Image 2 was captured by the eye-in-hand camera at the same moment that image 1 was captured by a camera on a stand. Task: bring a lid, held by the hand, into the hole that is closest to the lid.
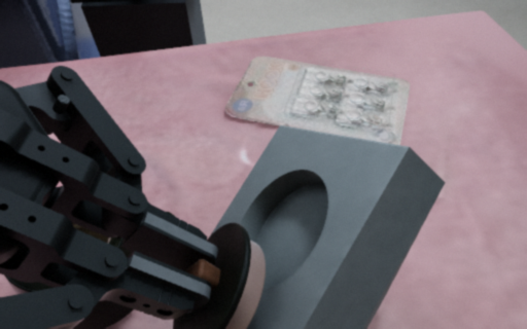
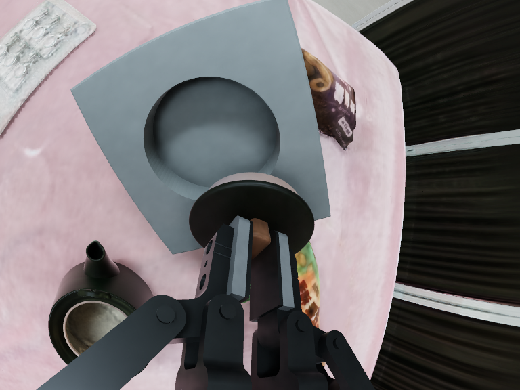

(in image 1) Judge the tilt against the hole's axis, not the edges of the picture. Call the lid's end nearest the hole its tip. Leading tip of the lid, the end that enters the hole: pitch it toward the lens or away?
Away
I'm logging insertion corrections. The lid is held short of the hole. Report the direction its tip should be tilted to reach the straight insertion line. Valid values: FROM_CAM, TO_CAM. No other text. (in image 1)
FROM_CAM
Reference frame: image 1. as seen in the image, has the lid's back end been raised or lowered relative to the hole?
it's been lowered.
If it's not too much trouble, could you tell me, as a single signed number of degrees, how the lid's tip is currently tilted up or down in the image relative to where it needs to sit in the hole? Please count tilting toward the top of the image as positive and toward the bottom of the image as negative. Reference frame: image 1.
+4°
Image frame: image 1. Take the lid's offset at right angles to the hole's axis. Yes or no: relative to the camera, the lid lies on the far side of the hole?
No
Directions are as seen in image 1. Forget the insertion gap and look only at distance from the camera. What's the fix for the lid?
Move it away from the camera.
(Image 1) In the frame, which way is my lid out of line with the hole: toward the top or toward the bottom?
bottom
